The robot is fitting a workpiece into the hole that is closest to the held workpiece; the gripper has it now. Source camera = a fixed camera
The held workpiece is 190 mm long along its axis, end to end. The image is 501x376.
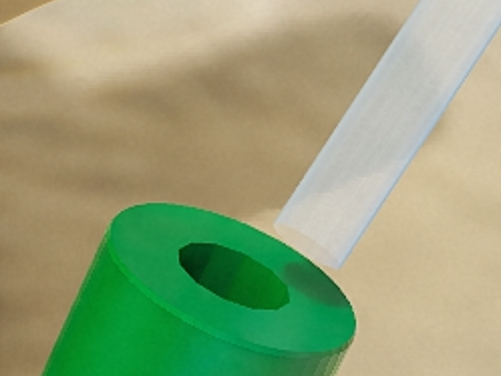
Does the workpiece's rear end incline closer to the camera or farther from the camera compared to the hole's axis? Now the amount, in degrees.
11 deg farther
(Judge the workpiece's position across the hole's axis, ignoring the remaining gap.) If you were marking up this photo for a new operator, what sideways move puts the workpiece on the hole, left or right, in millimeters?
Left, 5.2 mm
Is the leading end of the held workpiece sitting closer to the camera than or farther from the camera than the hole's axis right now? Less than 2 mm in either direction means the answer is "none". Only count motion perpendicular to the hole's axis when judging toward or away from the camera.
farther
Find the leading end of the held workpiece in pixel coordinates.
[306, 245]
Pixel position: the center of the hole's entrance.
[233, 275]
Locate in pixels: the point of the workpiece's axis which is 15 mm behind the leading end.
[389, 119]
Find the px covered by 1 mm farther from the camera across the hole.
4.2
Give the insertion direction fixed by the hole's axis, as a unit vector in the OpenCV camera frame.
[-0.39, 0.84, 0.37]
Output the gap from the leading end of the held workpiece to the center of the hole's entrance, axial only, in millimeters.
4.8
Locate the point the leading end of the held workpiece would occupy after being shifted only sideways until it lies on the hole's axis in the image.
[253, 234]
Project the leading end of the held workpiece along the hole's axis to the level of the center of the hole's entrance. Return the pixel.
[287, 286]
